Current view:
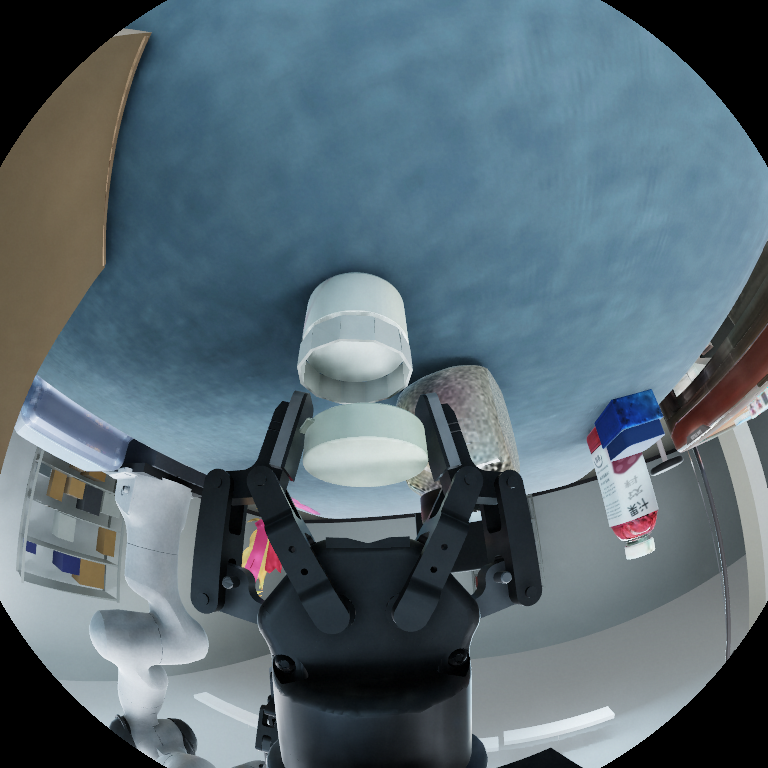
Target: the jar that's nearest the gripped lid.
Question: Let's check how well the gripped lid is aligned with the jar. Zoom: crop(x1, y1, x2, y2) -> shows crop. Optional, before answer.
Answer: crop(230, 300, 480, 550)
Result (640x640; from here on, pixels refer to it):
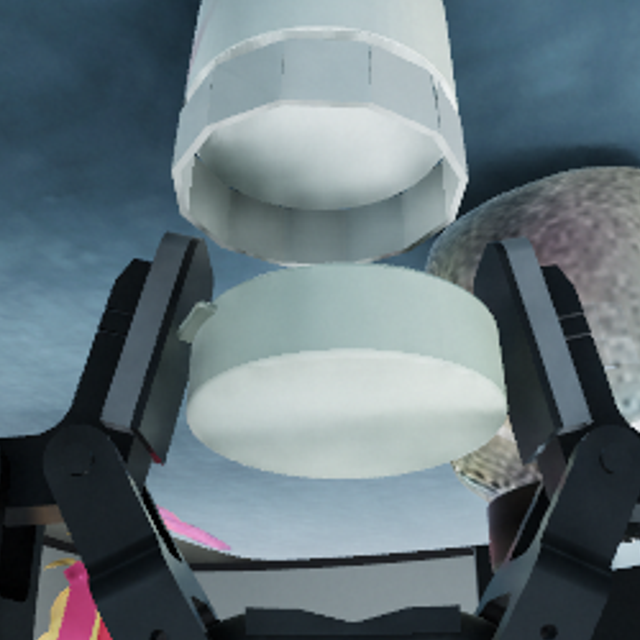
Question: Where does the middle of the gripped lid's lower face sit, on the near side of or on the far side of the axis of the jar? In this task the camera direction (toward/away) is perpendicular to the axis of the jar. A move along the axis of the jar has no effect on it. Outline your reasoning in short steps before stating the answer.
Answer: Leading end at [345, 346], jar at [319, 197]
Gap along the axis ≈ 22.2 mm
Pushed straight on, it lands at [343, 239]
Its miss has a component of 42.0 px to the far side
Scale that way ≈ 2.95 px/mm
Offset = 42.0 / 2.95 = 14.2 mm
Answer: Far side
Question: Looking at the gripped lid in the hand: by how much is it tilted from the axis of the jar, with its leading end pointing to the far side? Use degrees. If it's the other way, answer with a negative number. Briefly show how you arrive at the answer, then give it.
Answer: If it were straight, the gripped lid would be seen about 67° from end-on
It's seen about 62° from end-on
Its rear end leans 67 - 62 = 5° to the near side, so its leading end points to the far side
Answer: 5
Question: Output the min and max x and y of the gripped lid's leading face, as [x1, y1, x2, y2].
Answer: [194, 259, 496, 407]
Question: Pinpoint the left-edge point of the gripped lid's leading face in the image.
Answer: [194, 345]
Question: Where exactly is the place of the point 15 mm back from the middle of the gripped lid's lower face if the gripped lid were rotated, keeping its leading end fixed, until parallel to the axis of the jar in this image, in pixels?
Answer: [347, 426]
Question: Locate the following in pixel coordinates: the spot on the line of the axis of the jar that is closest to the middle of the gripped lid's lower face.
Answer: [318, 311]
